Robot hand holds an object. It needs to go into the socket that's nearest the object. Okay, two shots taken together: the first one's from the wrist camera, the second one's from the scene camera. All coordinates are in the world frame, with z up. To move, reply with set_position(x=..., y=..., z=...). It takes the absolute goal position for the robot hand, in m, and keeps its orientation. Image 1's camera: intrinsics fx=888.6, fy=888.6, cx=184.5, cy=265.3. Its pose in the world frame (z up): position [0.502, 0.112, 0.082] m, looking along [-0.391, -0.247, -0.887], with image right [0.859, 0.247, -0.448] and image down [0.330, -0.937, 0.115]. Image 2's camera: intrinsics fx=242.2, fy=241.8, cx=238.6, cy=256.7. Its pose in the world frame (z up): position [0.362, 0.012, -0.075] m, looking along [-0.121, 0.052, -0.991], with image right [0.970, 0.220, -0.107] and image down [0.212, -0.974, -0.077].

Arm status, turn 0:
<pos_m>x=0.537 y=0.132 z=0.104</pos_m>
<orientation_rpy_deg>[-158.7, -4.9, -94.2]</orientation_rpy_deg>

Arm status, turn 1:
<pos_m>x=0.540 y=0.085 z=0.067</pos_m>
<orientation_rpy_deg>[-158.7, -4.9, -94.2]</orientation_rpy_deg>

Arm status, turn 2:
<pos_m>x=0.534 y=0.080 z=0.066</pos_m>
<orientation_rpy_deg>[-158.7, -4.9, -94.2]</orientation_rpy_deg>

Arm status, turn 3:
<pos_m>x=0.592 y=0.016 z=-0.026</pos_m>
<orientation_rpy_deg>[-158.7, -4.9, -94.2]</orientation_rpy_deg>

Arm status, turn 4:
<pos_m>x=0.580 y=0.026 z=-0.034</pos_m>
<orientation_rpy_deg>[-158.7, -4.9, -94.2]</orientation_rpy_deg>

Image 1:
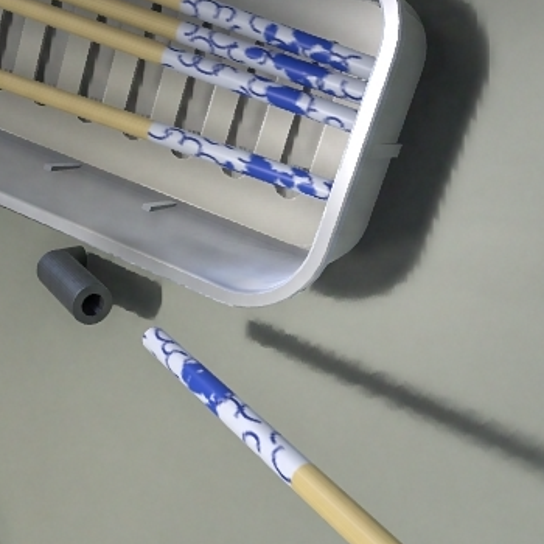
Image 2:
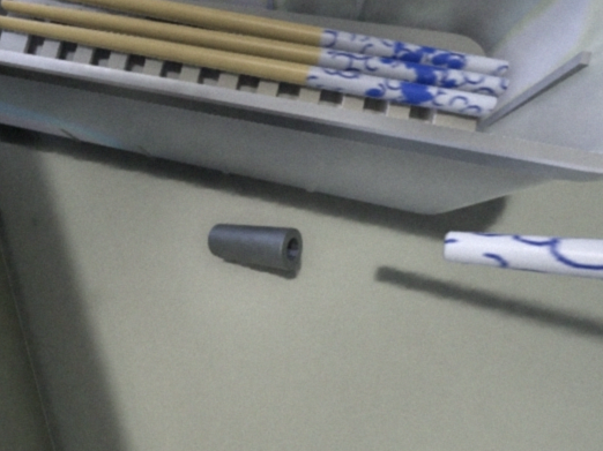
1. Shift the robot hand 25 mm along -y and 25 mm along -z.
set_position(x=0.580, y=0.001, z=-0.059)
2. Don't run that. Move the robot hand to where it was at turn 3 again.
set_position(x=0.592, y=0.016, z=-0.026)
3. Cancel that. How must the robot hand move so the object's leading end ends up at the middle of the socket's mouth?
set_position(x=0.548, y=0.020, z=-0.054)
